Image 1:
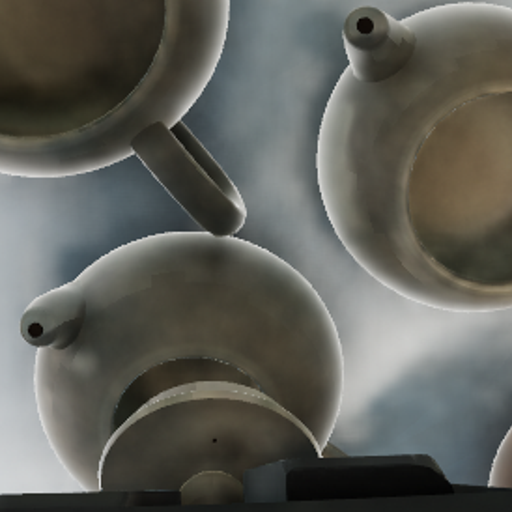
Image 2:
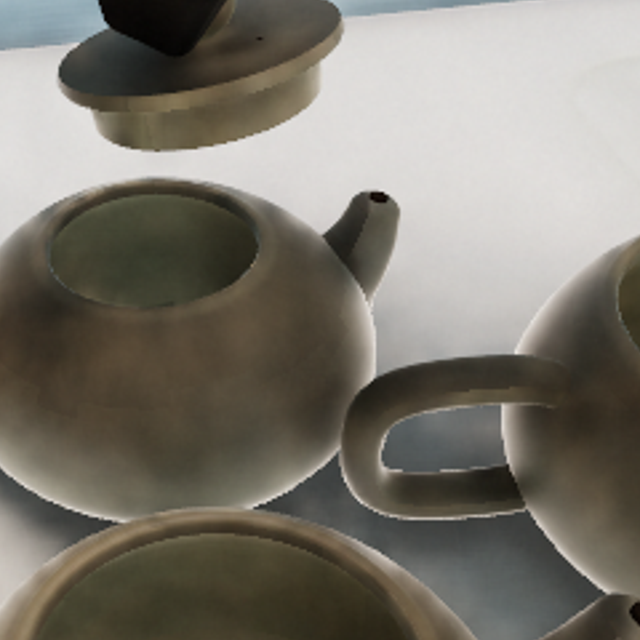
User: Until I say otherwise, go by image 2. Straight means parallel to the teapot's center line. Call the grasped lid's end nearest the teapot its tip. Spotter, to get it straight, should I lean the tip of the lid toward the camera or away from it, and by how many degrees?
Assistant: Away from the camera, 6.6°
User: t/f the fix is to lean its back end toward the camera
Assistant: true
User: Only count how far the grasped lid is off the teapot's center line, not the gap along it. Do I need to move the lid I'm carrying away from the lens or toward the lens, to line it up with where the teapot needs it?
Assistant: I need to move it away from the lens.
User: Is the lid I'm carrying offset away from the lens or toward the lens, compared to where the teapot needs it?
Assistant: It's offset toward the lens.
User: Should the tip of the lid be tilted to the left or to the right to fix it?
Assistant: The tip should be tilted to the left.
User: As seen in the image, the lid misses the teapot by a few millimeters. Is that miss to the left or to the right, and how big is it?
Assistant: To the right, 11.0 mm
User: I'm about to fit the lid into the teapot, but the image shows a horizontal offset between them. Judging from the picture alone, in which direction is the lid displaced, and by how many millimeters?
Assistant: Right, 11.0 mm.
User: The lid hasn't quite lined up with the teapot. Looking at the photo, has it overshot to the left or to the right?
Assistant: It has overshot to the right.
